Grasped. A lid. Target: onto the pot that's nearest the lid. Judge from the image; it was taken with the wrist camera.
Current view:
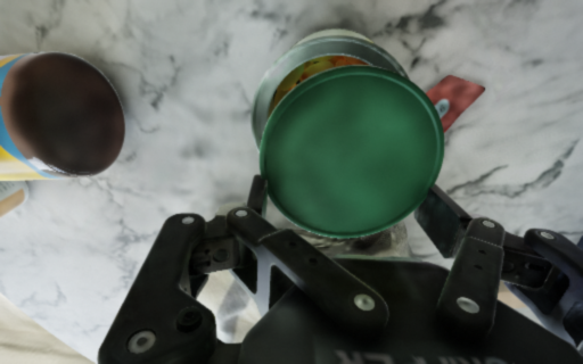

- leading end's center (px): (349, 159)
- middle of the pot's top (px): (329, 126)
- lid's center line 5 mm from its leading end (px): (351, 163)
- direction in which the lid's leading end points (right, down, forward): [-0.02, -0.46, 0.89]
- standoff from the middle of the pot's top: 15.0 mm
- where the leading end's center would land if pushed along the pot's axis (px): (347, 147)
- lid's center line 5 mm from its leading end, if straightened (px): (349, 164)
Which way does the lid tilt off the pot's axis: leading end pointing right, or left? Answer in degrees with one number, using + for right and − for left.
-8
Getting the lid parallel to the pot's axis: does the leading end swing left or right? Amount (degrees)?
8° right
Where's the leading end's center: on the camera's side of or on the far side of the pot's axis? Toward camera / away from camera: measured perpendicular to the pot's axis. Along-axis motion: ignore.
far side
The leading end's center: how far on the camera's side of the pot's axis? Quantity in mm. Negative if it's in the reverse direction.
-12.6
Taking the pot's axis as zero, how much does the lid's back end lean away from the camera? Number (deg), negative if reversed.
-3
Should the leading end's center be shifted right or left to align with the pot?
left
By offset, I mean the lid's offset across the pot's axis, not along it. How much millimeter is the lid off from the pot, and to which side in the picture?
8.7 mm to the right
